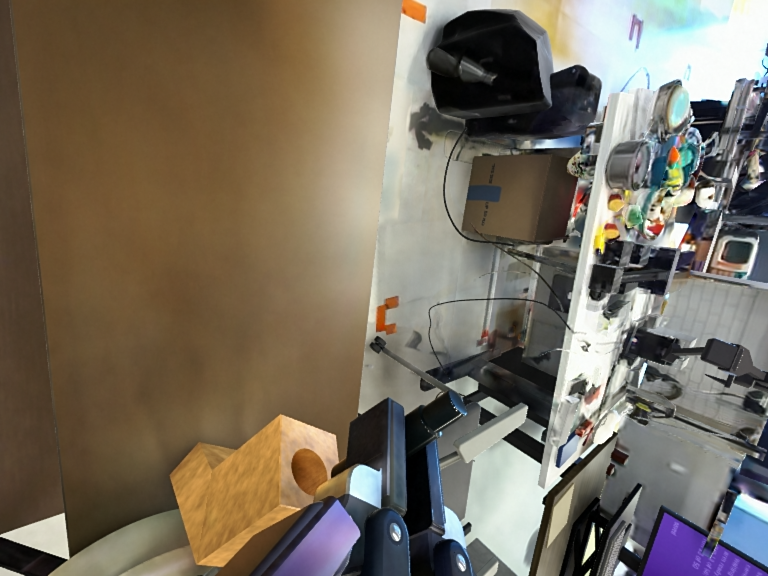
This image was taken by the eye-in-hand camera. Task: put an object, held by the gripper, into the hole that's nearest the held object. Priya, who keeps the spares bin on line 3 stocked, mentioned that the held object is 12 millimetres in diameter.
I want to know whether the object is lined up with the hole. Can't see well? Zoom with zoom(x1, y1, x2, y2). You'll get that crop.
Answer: zoom(250, 386, 440, 576)
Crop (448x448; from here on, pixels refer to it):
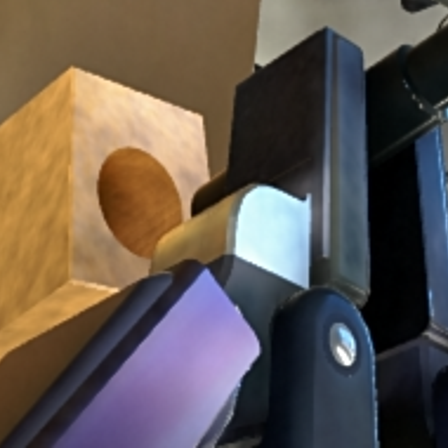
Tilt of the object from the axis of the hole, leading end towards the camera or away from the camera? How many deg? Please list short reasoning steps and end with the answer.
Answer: Leading end at (217, 222)
30 mm back along its center line: (353, 130)
If it were straight, that would be at (354, 127)
The difference has a component of 2.6 px towards the camera
At about 3.25 px/mm, that's 2.6 / 3.25 = 0.8 mm
Its rear end leans asin(0.8 / 30) = 2° that way, so its leading end points away from the camera
=> Away, 2°
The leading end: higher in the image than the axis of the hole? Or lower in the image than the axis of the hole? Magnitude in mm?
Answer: Lower, 9.4 mm
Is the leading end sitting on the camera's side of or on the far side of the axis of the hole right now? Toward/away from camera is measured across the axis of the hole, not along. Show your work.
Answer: Leading end at (217, 222), hole at (141, 200)
Gap along the axis ≈ 7.3 mm
Pushed straight in, it lands at (186, 243)
Its miss has a component of 20.0 px away from the camera
Scale that way ≈ 4.36 px/mm
Offset = 20.0 / 4.36 = 4.6 mm
=> Far side
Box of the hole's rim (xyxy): [97, 147, 183, 259]
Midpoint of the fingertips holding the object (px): (334, 87)
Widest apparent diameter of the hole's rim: 117 px
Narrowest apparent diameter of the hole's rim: 78 px
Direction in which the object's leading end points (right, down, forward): [-0.72, 0.62, 0.31]
